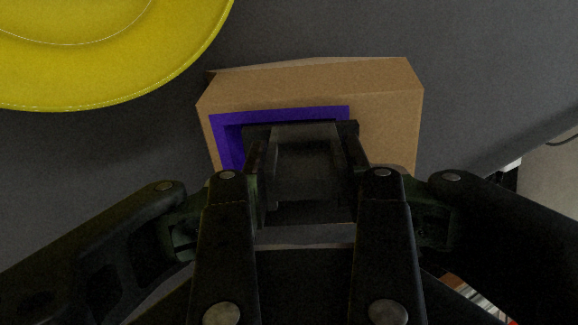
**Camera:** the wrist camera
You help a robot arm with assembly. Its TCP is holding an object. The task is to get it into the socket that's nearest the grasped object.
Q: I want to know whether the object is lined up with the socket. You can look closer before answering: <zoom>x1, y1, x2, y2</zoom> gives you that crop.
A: <zoom>150, 40, 420, 310</zoom>
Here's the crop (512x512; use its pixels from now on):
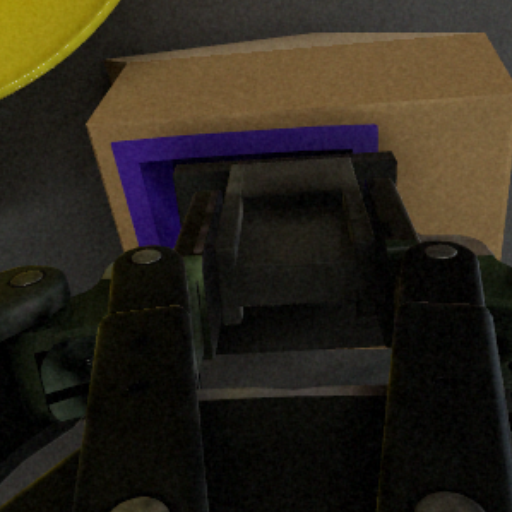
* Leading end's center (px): (290, 258)
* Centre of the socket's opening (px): (257, 246)
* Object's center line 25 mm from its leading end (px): (291, 303)
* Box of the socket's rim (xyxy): [138, 147, 360, 325]
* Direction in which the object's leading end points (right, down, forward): [0.02, -0.42, 0.91]
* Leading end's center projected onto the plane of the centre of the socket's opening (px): (291, 236)

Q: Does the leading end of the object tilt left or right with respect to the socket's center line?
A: Left

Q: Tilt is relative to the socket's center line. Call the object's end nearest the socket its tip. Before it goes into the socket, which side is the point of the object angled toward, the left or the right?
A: It's angled toward the left.

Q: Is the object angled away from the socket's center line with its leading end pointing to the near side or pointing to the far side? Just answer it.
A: Far side

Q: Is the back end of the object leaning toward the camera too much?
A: Yes

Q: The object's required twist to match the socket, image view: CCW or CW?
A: CCW

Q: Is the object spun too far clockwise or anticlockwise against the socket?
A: clockwise

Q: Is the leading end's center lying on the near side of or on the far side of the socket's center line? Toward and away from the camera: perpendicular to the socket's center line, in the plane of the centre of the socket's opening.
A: Near side

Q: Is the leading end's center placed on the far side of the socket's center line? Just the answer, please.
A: No
